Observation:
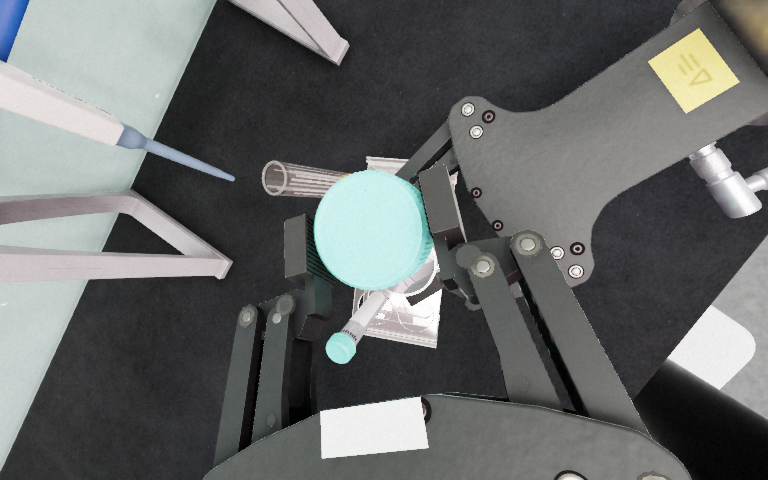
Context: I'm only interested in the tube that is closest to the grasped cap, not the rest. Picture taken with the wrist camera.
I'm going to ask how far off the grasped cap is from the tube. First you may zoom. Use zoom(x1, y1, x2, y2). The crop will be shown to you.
zoom(290, 160, 500, 370)
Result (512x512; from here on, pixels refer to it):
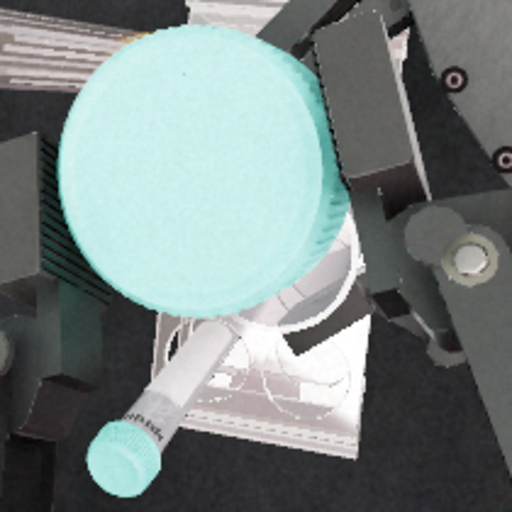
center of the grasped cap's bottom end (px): (220, 171)
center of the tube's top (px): (274, 250)
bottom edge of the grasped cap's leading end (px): (219, 303)
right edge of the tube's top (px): (359, 252)
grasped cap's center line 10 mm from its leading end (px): (195, 172)
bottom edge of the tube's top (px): (274, 333)
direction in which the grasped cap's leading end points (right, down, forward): [0.27, -0.04, 0.96]
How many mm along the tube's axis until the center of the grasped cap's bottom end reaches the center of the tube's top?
Hard to tell when looking along the axis: roughly 27 to 41 mm. A side view would settle it.
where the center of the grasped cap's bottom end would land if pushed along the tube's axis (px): (258, 168)
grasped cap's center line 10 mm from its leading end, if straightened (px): (202, 173)
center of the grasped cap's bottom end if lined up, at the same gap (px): (240, 280)
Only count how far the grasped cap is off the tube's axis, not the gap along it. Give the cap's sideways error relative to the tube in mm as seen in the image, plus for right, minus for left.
-2.7 mm
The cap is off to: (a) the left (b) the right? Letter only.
a
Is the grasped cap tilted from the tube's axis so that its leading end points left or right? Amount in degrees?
right, 4°
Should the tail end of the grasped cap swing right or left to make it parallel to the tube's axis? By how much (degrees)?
right, 4°
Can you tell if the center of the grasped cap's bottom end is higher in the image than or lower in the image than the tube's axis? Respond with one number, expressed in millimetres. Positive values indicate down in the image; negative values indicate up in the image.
-13.9
